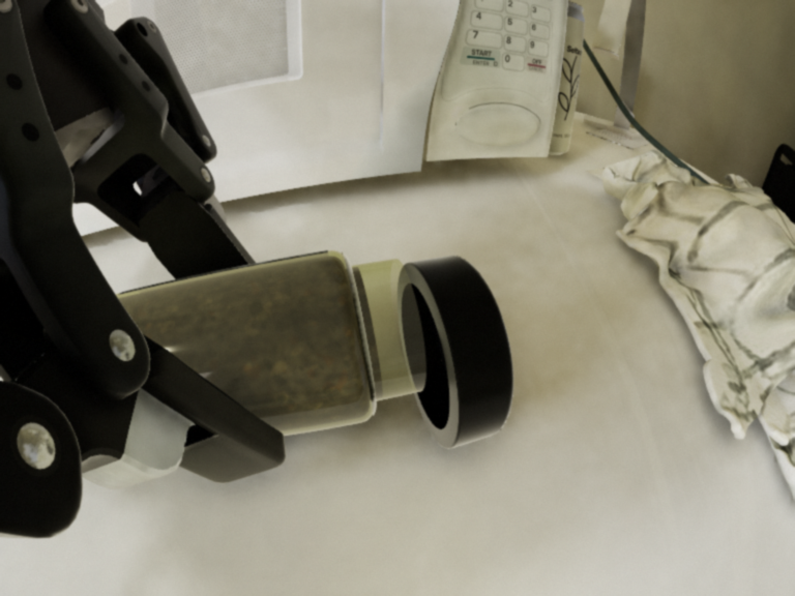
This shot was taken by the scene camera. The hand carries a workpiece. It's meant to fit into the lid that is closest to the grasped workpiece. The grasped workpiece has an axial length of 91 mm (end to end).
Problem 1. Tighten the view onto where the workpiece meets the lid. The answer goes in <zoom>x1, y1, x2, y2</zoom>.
<zoom>120, 40, 580, 500</zoom>
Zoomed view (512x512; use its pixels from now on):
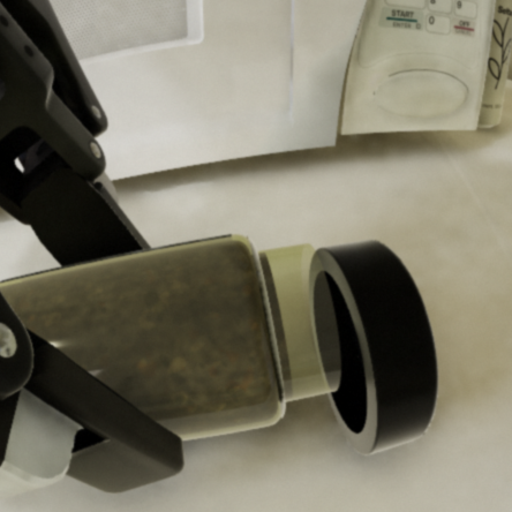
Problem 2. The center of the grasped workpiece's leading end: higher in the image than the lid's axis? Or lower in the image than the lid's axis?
higher
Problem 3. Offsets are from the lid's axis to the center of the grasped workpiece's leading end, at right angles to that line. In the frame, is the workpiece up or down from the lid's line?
It's up from the line in the frame.
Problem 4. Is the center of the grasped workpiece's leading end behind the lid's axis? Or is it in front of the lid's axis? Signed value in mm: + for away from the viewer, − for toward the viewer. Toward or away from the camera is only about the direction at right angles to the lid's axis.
8
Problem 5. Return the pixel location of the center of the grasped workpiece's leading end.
(318, 317)
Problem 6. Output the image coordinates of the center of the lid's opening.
(336, 352)
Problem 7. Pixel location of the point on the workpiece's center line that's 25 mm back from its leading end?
(210, 337)
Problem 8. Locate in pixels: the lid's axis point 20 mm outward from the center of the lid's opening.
(242, 372)
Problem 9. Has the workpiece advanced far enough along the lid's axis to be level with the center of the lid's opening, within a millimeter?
yes
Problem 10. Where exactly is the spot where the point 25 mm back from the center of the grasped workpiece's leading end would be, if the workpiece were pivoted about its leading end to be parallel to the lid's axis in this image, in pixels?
(210, 338)
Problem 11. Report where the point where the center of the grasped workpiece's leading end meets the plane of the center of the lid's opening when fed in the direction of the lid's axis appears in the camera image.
(320, 317)
